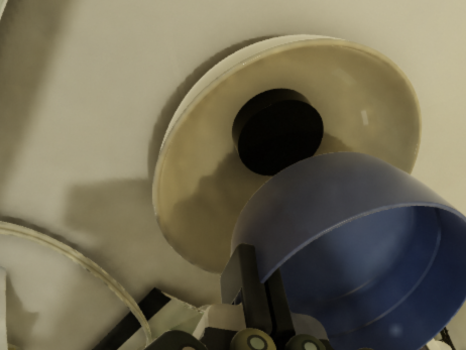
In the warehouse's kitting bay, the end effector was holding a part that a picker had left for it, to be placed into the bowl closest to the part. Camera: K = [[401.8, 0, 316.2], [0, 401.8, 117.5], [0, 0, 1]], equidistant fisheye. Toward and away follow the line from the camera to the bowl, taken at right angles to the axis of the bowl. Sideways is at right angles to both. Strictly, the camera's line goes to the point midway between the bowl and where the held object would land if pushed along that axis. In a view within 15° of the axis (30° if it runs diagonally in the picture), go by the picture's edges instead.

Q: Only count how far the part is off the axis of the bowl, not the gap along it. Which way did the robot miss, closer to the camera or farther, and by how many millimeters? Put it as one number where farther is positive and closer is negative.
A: +24 mm
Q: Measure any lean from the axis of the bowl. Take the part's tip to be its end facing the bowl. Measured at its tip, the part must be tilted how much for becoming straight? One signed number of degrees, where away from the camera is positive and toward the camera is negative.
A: -12°
